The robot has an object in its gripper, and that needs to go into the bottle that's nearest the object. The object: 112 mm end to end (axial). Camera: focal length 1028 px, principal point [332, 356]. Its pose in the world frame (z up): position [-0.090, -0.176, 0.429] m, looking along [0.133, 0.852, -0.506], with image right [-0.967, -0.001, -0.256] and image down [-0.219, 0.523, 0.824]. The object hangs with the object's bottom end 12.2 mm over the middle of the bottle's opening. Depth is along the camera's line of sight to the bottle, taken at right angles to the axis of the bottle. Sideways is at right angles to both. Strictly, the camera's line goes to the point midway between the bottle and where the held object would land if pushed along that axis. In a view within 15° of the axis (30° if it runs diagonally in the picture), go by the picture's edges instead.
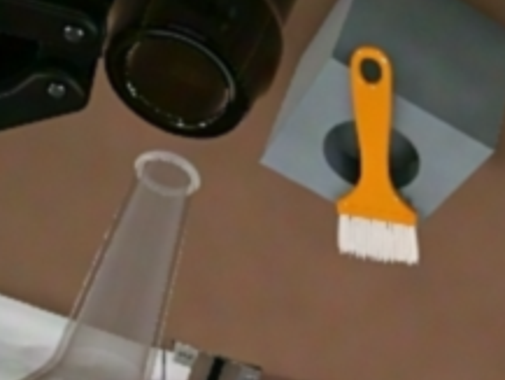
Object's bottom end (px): [168, 170]
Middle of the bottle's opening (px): [175, 84]
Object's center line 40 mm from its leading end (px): [106, 354]
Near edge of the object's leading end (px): [177, 152]
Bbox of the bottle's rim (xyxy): [123, 41, 226, 124]
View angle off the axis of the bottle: 49°
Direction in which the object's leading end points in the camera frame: [0.19, -0.86, 0.48]
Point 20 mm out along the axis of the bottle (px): [137, 163]
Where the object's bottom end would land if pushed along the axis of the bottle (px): [189, 124]
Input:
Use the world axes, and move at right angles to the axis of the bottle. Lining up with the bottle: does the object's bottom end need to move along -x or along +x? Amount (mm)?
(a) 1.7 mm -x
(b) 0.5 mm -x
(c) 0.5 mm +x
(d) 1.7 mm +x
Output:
d
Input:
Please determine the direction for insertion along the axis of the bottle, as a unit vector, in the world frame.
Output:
[0.00, 0.00, -1.00]
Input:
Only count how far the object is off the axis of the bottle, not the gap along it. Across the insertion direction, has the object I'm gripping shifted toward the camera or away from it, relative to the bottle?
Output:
It has shifted away from the camera.
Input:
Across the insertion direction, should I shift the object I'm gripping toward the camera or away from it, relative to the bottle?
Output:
I should shift it toward the camera.
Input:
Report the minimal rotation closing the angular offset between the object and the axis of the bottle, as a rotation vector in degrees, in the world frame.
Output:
[3, 4, 0]
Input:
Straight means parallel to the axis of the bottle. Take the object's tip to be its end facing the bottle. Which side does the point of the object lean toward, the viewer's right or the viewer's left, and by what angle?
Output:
The viewer's left, 5°
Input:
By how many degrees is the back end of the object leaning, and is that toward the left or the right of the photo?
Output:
5°, toward the right.
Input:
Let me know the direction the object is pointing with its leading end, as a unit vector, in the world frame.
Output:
[0.07, -0.05, -1.00]
